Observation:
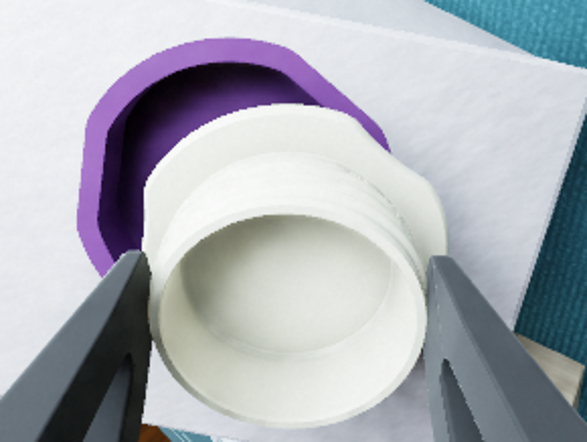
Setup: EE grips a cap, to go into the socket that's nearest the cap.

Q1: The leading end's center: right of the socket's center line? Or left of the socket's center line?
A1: Right
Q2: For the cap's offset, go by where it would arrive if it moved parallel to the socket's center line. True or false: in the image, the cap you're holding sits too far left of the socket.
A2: False
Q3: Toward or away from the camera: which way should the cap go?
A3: Toward the camera
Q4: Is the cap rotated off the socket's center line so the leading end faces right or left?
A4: Left
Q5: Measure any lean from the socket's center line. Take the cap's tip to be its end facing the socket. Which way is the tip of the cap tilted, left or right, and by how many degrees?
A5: Left, 2 degrees
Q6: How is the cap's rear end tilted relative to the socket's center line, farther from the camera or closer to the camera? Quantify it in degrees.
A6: 7 deg farther
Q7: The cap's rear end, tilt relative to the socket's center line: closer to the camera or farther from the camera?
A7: Farther
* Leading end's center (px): (288, 250)
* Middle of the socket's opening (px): (232, 203)
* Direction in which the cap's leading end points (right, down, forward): [0.03, -0.35, 0.94]
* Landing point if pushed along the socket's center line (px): (290, 219)
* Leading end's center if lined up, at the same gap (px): (222, 232)
